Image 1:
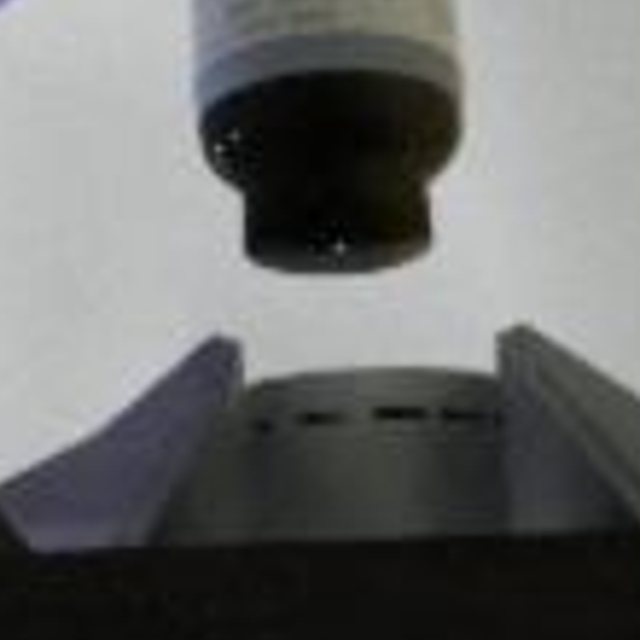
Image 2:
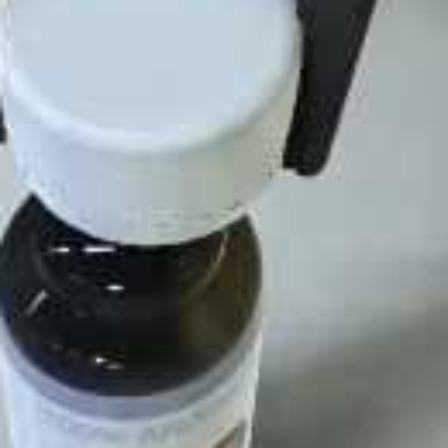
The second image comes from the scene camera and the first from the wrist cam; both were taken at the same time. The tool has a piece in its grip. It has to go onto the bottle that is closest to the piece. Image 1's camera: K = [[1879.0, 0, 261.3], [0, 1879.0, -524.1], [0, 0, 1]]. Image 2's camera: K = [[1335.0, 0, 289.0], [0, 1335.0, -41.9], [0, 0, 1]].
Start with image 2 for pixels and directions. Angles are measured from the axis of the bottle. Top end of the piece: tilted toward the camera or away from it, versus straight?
Toward
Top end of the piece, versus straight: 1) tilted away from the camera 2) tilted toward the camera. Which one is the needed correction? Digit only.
1
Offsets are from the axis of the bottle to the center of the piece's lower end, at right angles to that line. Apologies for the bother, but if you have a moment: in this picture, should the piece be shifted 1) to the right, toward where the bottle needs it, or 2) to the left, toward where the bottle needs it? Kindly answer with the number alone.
2
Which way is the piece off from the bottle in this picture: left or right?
right
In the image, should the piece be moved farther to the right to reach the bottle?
No
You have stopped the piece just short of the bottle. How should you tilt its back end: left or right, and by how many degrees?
Right, 2°
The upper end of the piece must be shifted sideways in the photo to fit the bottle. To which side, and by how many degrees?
Right, 2°
